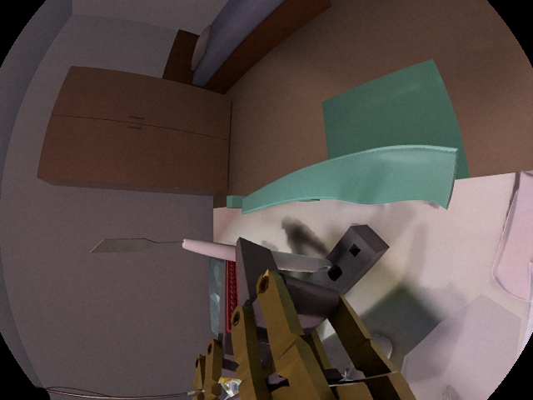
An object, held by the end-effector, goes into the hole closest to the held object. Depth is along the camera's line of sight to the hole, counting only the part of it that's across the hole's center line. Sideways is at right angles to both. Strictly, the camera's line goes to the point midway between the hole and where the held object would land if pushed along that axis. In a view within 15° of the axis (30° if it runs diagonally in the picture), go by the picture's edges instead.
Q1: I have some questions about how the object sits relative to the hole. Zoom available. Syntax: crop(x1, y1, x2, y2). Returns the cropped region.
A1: crop(290, 220, 390, 320)
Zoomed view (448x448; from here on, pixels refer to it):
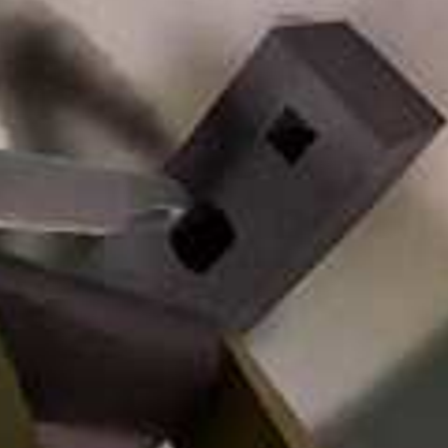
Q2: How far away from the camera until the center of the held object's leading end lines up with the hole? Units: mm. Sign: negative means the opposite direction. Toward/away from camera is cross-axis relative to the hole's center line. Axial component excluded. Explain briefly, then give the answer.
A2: Leading end at (176, 206), hole at (201, 237)
Gap along the axis ≈ 3.7 mm
Pushed straight in, it lands at (185, 203)
Its miss has a component of 4.2 px further from the camera
Scale that way ≈ 3.71 px/mm
Offset = 4.2 / 3.71 = 1.1 mm
So: -1.1
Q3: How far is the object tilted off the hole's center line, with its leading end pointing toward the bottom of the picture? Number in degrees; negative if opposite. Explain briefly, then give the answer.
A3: Leading end at (176, 206)
30 mm back along its center line: (86, 198)
If it were straight, that would be at (87, 233)
The difference has a component of 34.0 px toward the top of the picture
At about 5.08 px/mm, that's 34.0 / 5.08 = 6.7 mm
Its back end leans asin(6.7 / 30) = 13° that way, so its leading end points toward the bottom of the picture
So: 13
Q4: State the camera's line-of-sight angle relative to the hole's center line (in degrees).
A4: 36
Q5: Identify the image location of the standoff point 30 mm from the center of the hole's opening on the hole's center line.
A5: (116, 269)
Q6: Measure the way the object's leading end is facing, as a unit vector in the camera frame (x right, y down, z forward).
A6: [0.79, 0.28, 0.55]
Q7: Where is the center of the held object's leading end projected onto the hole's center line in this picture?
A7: (192, 241)
